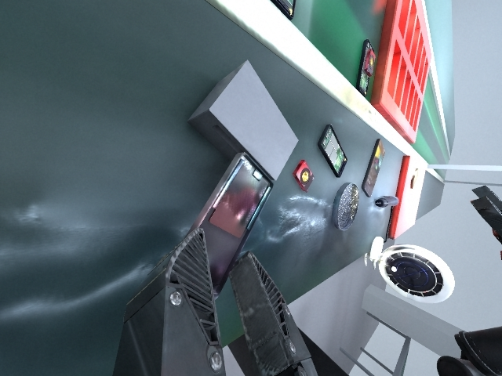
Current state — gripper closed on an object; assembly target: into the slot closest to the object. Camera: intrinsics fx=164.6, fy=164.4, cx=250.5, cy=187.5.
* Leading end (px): (258, 168)
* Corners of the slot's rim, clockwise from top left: (211, 126), (217, 124), (256, 165), (249, 165)
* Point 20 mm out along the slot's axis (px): (224, 164)
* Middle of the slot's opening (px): (235, 147)
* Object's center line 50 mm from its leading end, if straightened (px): (229, 216)
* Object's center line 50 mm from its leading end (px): (230, 217)
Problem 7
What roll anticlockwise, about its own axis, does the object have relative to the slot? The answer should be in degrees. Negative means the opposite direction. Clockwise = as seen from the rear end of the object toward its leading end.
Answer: -2
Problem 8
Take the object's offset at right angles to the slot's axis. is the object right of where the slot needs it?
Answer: yes
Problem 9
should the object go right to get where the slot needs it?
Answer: no
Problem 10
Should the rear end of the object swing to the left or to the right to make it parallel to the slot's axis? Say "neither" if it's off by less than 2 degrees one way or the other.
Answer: neither
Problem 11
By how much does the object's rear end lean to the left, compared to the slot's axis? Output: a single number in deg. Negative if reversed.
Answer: -1
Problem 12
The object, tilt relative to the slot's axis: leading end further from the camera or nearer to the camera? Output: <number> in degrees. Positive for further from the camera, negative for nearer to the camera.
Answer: 2
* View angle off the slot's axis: 67 degrees
